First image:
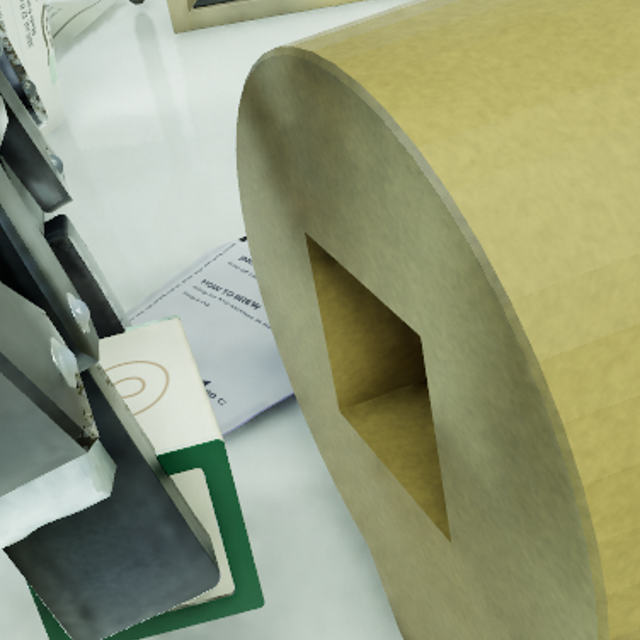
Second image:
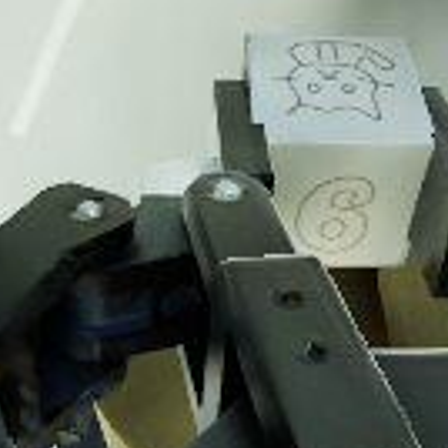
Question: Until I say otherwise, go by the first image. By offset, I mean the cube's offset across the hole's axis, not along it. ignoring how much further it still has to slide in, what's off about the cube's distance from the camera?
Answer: it's too far

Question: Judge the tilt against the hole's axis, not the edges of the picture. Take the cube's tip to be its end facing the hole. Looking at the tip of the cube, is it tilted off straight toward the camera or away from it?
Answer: Toward

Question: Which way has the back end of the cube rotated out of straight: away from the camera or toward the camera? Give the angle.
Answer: Away from the camera, 6°

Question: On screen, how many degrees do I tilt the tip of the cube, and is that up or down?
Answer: 5°, up

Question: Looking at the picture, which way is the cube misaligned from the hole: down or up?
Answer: Down

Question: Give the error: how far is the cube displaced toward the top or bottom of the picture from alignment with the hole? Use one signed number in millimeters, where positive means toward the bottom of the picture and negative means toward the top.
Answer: +2.2 mm
